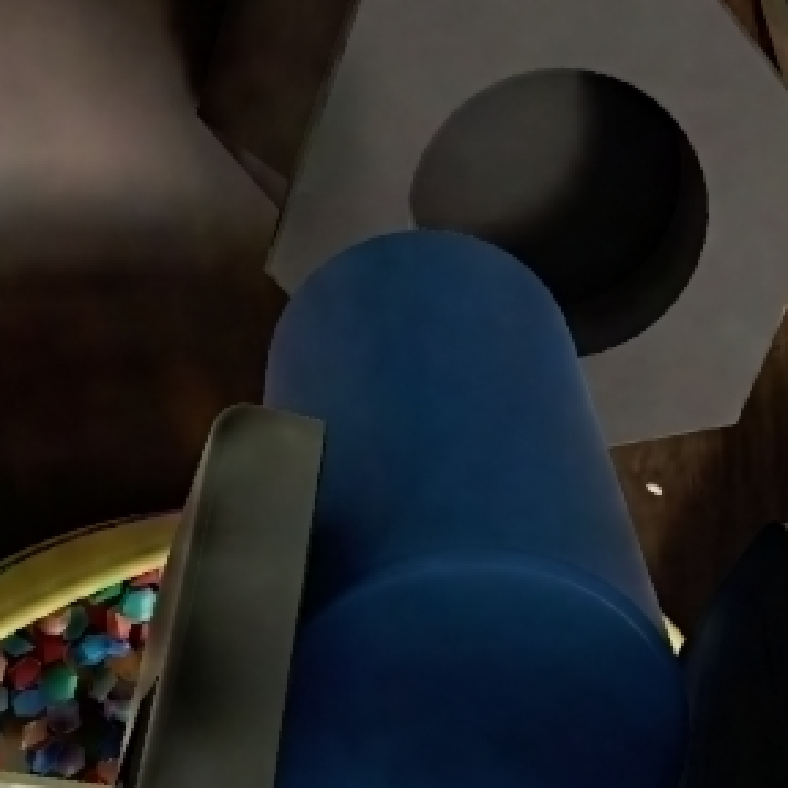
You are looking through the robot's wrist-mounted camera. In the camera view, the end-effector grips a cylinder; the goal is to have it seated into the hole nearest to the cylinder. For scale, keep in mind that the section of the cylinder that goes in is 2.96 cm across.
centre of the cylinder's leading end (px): x=421, y=369
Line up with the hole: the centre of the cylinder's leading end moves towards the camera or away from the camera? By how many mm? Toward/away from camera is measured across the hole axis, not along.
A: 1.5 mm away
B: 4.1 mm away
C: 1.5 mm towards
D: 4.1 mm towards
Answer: D
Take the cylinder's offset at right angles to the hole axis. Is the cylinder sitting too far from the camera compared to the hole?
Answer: Yes
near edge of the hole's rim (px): x=535, y=70
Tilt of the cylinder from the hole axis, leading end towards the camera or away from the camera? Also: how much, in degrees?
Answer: towards, 3 deg
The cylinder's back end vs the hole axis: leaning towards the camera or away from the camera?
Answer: away
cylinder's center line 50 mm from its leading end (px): x=451, y=666
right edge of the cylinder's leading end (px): x=571, y=342
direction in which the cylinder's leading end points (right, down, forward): [-0.11, -0.37, 0.92]
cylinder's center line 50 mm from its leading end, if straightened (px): x=429, y=631
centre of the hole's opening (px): x=559, y=218
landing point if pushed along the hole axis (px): x=418, y=277
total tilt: 4 deg
